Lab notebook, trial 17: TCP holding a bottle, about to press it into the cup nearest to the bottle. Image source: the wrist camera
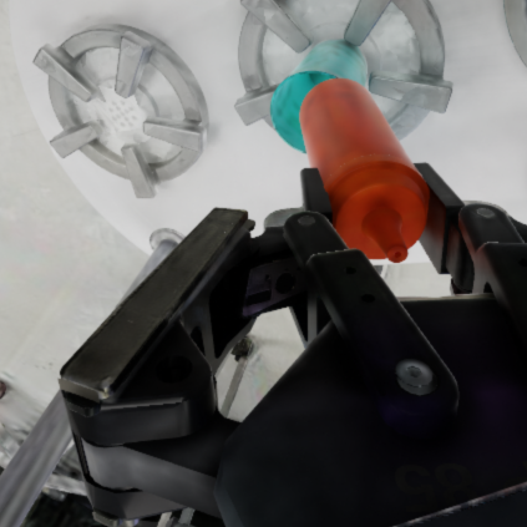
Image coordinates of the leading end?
(336, 114)

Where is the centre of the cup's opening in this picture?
(315, 115)

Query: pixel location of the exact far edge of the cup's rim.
(301, 150)

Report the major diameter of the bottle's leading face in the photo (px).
77 px

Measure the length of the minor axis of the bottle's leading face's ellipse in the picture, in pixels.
70 px

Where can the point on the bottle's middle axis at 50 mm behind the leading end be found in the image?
(355, 157)

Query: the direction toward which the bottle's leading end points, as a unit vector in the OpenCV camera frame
[-0.03, -0.42, 0.91]

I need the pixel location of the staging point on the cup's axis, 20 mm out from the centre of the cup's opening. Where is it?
(306, 134)

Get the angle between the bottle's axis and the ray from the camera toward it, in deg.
21°

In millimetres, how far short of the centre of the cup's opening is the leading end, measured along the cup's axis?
15.7 mm

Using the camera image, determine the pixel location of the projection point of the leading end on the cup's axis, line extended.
(308, 129)

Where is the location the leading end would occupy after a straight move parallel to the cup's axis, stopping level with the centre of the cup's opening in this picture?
(342, 100)

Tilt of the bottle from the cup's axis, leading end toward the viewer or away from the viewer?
away

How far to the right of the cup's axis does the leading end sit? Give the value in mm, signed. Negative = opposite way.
9.7

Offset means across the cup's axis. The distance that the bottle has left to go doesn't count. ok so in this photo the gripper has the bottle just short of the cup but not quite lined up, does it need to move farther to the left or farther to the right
farther to the left

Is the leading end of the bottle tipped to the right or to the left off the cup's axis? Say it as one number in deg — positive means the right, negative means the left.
-14

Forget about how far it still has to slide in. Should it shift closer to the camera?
No

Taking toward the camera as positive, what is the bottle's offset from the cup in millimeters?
13.9 mm

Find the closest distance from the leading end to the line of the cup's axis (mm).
16.9 mm
